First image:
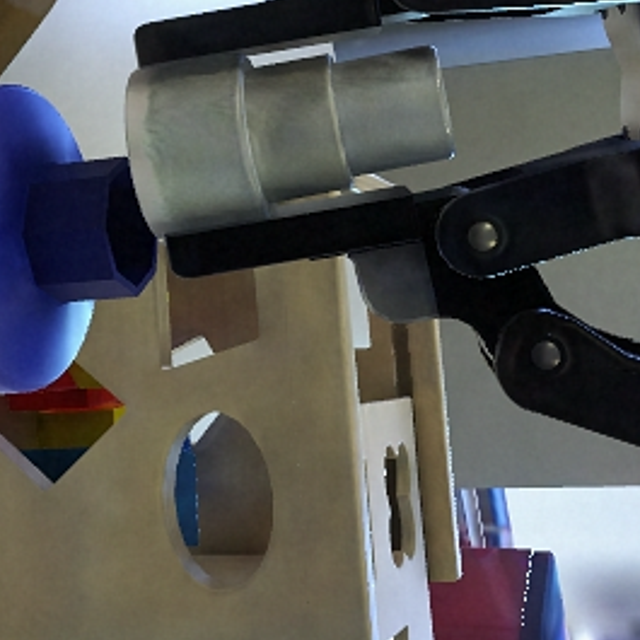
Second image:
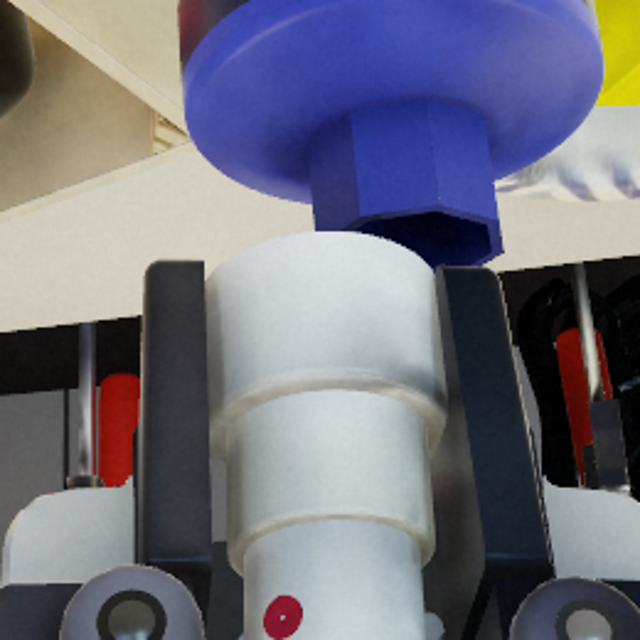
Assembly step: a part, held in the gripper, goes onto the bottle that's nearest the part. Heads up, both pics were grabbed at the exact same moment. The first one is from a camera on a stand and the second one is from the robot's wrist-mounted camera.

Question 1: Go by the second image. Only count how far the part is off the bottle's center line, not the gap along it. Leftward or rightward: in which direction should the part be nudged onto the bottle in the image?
Rightward
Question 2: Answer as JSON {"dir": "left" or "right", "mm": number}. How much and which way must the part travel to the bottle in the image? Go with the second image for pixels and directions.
{"dir": "right", "mm": 11.1}
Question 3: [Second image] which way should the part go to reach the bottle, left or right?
right
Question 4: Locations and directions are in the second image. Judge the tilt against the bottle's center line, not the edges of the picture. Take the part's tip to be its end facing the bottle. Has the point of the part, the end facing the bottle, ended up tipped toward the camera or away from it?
Away from it
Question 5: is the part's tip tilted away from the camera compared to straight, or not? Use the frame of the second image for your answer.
yes
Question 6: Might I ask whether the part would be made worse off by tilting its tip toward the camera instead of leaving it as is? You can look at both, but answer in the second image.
No
